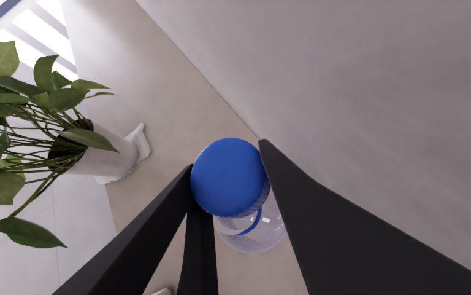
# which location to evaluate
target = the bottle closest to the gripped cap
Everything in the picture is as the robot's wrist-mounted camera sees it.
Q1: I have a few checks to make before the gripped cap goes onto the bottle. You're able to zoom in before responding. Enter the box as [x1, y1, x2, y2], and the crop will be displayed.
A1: [160, 110, 320, 270]
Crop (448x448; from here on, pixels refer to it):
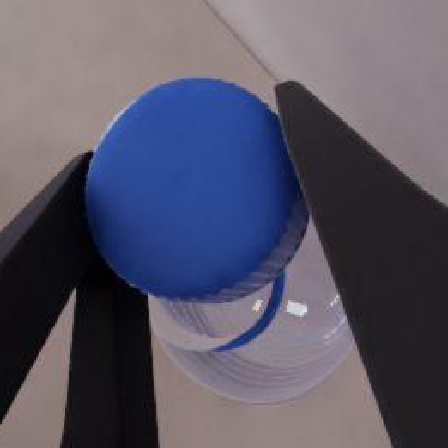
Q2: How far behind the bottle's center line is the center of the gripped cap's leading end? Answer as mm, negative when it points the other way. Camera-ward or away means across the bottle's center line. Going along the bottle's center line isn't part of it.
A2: -6.4
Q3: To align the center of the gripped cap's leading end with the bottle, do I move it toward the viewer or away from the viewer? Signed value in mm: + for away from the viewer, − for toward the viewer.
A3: 6.4
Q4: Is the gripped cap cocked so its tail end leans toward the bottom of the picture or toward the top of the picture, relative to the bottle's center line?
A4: Up
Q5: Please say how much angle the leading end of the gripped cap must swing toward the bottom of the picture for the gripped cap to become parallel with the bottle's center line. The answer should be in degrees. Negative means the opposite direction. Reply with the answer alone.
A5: -2
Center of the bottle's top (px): (196, 273)
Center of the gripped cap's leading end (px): (211, 195)
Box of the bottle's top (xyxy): [134, 203, 264, 350]
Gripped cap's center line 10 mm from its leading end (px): (189, 181)
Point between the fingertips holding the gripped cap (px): (197, 145)
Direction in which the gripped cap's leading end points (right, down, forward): [0.30, 0.37, 0.88]
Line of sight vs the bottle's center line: 18°
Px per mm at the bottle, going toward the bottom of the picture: 5.7
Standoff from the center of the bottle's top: 19.7 mm
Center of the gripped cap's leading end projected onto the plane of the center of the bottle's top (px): (239, 210)
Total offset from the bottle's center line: 14.1 mm
